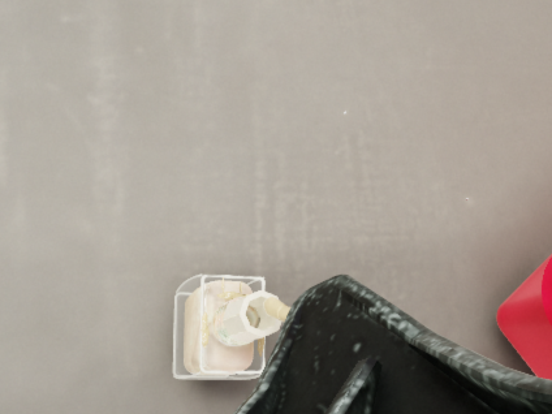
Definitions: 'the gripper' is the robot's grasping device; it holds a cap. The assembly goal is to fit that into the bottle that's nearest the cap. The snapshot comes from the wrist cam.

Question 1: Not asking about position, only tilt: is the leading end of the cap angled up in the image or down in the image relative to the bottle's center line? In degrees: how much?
up, 21 deg
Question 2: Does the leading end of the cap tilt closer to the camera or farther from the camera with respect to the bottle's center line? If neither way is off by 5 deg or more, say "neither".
neither
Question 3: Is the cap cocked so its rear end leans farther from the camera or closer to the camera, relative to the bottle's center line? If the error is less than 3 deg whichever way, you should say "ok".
ok
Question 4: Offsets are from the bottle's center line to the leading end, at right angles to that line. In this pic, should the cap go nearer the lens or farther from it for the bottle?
Nearer
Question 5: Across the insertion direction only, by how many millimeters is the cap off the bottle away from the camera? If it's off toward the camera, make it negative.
+1 mm
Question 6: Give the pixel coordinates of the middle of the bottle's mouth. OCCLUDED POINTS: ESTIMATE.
(262, 313)
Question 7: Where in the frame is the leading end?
(266, 303)
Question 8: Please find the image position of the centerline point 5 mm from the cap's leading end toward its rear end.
(275, 308)
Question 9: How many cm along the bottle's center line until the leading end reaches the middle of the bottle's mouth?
0.3 cm
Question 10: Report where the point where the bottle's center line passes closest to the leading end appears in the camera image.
(266, 312)
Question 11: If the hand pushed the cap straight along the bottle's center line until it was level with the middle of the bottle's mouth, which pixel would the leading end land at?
(262, 305)
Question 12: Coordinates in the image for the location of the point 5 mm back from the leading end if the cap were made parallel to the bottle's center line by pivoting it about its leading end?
(272, 301)
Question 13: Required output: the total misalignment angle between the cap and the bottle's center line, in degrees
21 deg
